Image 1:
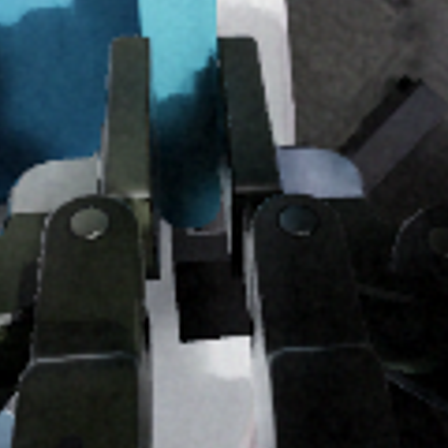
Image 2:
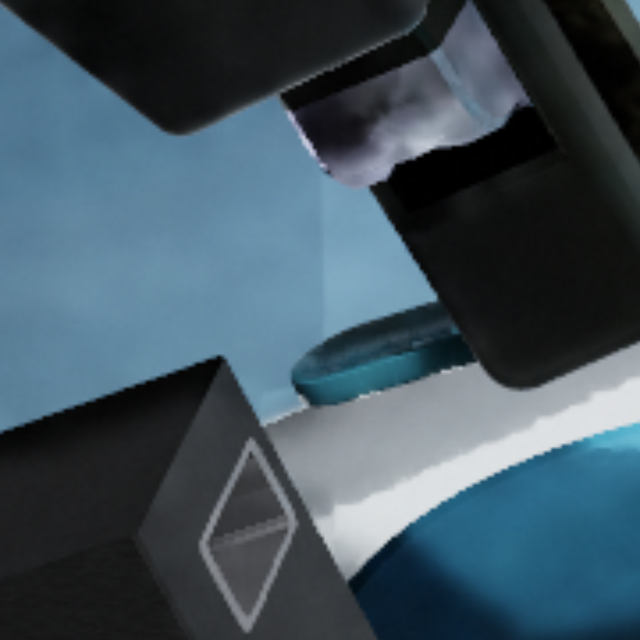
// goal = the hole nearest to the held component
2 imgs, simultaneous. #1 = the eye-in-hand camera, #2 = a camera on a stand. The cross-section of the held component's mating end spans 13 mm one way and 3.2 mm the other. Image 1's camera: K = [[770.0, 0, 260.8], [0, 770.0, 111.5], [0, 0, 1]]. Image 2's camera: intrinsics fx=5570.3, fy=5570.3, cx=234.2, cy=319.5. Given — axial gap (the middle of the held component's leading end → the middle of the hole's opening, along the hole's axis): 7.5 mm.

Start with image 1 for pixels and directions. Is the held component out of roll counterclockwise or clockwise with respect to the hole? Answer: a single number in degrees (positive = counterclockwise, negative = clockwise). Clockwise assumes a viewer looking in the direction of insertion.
-4
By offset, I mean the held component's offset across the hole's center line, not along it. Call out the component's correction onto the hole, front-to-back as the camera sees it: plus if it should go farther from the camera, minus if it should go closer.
+10 mm
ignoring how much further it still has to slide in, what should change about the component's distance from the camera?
make it farther
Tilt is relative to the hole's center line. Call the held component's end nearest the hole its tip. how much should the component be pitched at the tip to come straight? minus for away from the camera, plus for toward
-2°
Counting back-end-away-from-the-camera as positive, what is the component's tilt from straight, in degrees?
2 degrees
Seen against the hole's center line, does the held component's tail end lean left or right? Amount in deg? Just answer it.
1° right
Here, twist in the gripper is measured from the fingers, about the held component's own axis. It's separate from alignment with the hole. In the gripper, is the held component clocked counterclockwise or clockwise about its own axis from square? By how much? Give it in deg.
3° clockwise
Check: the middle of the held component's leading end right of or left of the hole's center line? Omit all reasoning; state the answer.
Left
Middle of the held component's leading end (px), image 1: (189, 224)
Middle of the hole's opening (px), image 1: (234, 213)
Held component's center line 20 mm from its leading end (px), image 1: (185, 148)
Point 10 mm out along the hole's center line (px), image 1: (233, 180)
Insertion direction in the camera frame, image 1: [0.00, 0.79, 0.61]
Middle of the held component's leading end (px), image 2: (297, 380)
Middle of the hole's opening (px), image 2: (249, 534)
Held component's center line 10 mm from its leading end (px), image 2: (388, 351)
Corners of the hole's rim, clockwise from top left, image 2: (251, 448), (292, 523), (247, 622), (205, 545)
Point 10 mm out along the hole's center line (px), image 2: (339, 504)
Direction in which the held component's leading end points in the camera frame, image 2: [-0.87, 0.27, 0.40]
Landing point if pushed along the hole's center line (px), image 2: (230, 403)
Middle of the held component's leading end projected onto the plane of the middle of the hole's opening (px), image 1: (191, 249)
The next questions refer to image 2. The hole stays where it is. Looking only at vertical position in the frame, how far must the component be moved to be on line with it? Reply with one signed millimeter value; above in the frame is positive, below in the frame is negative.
-13 mm
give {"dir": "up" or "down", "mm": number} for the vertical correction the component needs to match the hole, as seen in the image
{"dir": "down", "mm": 13}
